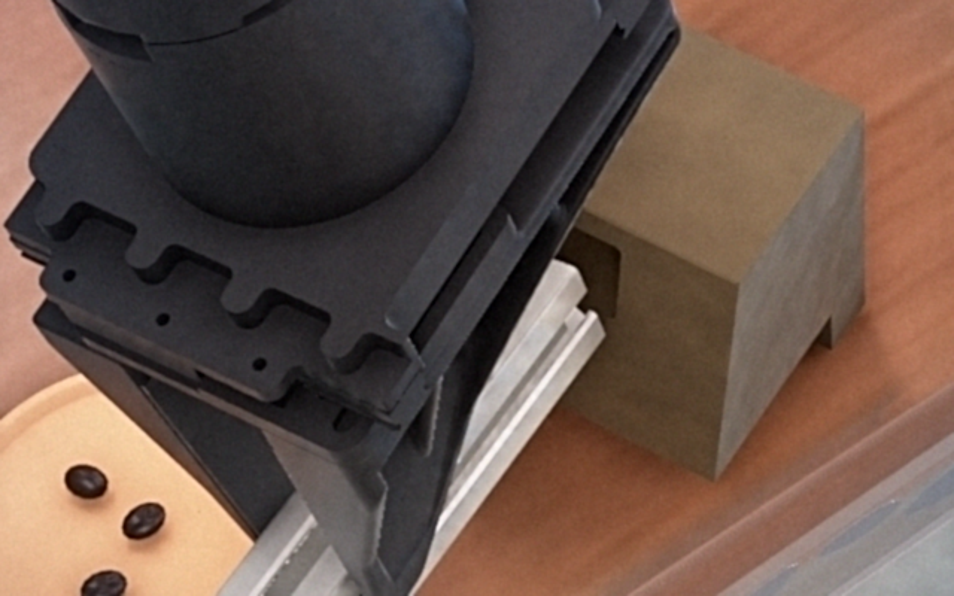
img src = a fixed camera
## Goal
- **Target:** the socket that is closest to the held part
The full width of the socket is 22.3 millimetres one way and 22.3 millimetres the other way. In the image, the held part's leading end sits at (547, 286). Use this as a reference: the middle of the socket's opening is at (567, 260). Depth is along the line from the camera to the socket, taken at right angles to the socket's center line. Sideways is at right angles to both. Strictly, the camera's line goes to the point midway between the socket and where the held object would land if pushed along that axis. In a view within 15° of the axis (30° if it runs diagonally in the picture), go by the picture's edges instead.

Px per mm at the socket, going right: 5.3

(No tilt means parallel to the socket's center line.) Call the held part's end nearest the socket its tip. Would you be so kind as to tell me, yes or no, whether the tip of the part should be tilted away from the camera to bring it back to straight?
Yes
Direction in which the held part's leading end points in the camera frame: [0.56, -0.73, 0.40]
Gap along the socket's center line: 0.75 cm

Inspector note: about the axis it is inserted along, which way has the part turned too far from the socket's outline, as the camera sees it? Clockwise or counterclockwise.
counterclockwise

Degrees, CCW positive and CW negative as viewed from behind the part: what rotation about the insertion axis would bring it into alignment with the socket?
-16.7°
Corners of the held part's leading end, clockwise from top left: (487, 235), (576, 268), (606, 338), (518, 305)
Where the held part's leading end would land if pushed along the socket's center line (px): (567, 260)
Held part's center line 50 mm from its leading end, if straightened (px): (406, 473)
